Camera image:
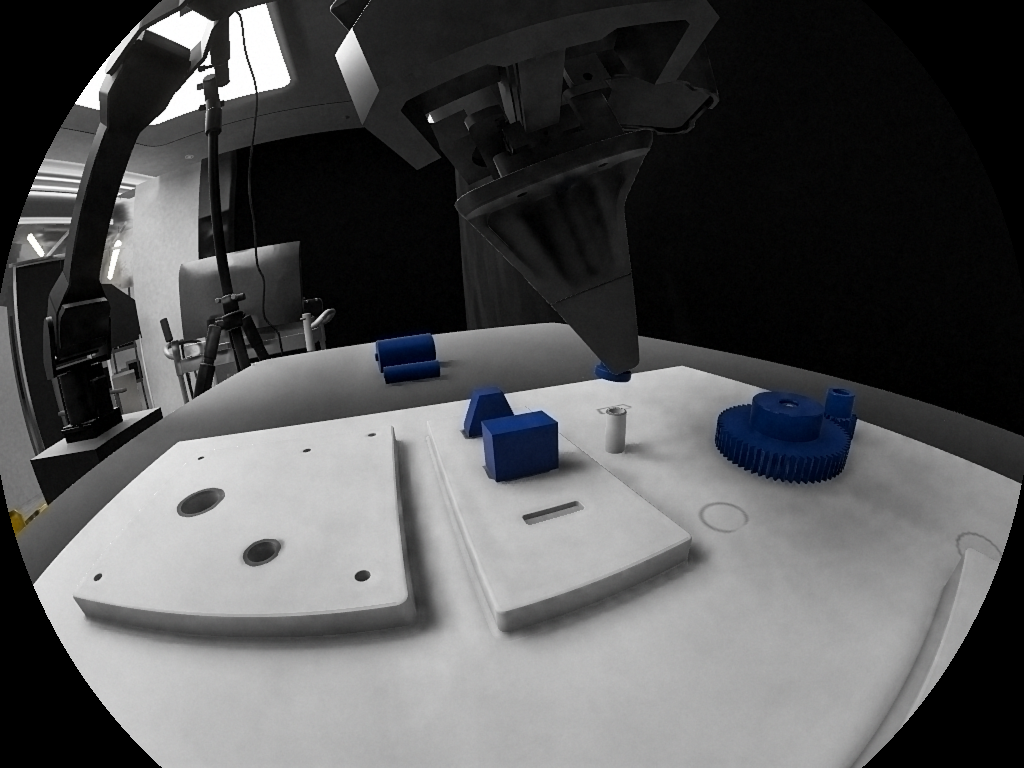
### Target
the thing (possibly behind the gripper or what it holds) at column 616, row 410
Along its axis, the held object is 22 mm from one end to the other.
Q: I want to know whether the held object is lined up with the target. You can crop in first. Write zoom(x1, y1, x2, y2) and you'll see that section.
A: zoom(560, 350, 660, 450)
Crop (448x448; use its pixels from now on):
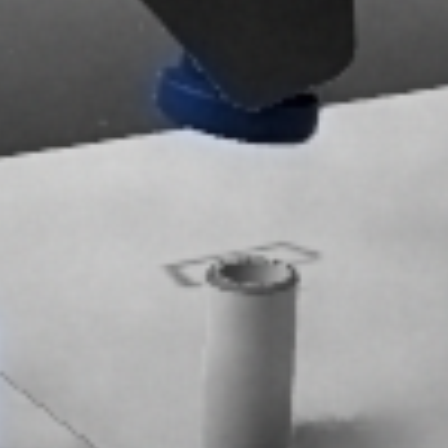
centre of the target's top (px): (252, 271)
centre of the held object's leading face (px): (233, 121)
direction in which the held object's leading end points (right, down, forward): [-0.12, 0.95, 0.28]
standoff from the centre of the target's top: 13.2 mm
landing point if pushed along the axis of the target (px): (231, 265)
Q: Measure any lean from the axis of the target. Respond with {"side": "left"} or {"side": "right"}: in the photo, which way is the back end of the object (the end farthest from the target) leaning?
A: {"side": "right"}
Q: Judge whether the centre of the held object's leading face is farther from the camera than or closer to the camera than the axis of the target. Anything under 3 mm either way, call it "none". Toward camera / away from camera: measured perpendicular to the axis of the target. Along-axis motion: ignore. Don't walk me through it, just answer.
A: none
